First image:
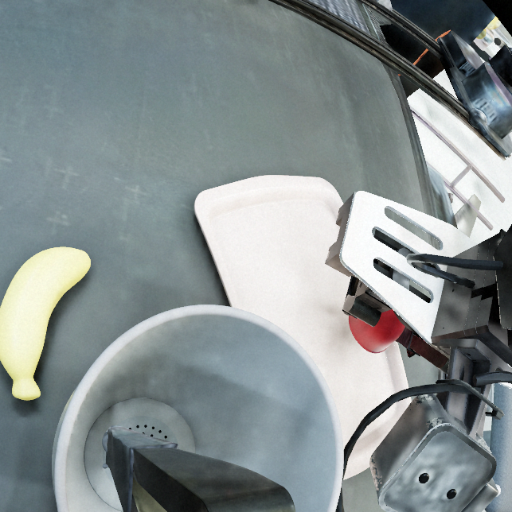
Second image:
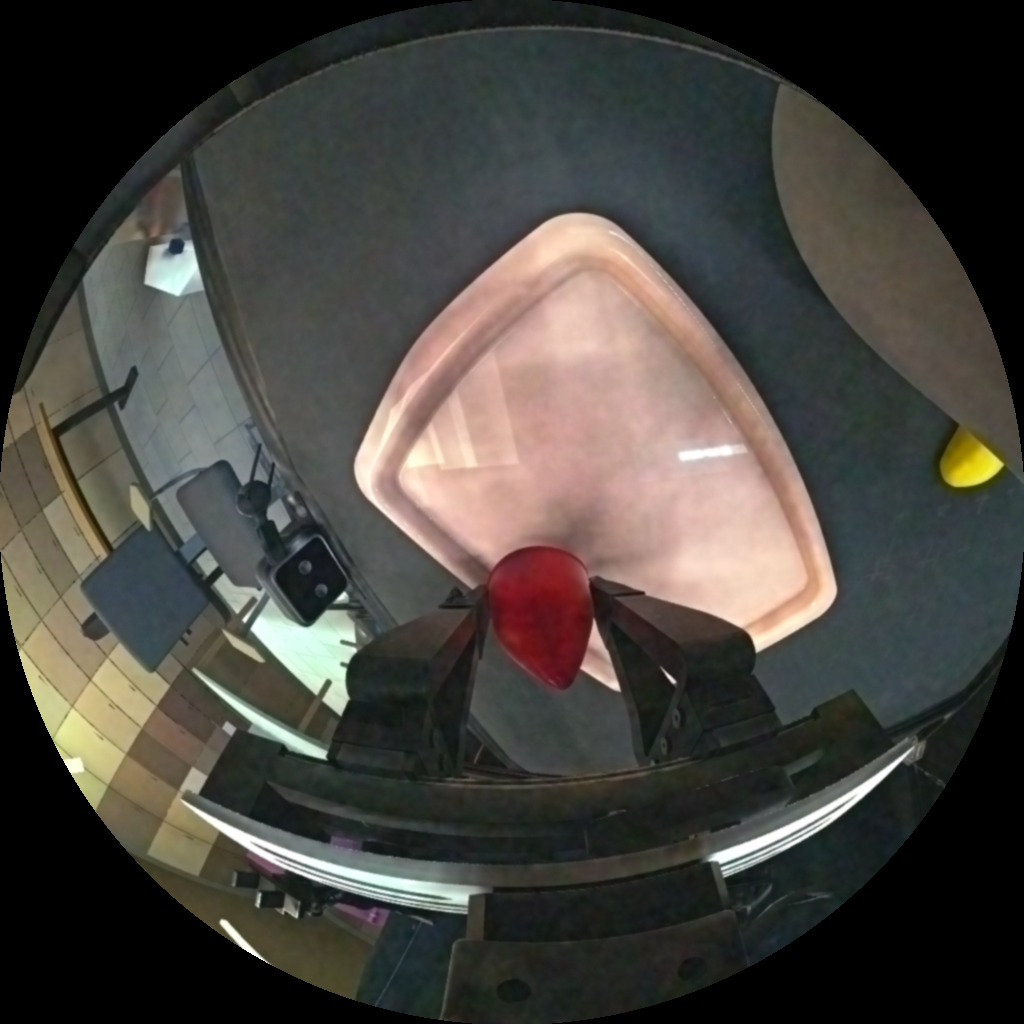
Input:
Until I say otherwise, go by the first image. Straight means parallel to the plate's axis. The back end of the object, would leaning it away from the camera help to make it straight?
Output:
Yes
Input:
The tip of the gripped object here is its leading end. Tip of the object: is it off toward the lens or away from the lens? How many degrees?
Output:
Away from the lens, 11°
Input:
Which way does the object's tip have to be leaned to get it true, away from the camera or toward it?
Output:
Toward
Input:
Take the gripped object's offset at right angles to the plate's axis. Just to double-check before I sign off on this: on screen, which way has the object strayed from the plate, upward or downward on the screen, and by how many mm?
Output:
Downward, 17 mm
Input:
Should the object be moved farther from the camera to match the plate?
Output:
No
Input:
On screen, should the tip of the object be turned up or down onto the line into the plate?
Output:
up
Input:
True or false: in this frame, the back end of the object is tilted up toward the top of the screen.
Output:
True
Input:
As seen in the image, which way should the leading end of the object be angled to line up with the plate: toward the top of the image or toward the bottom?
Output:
top
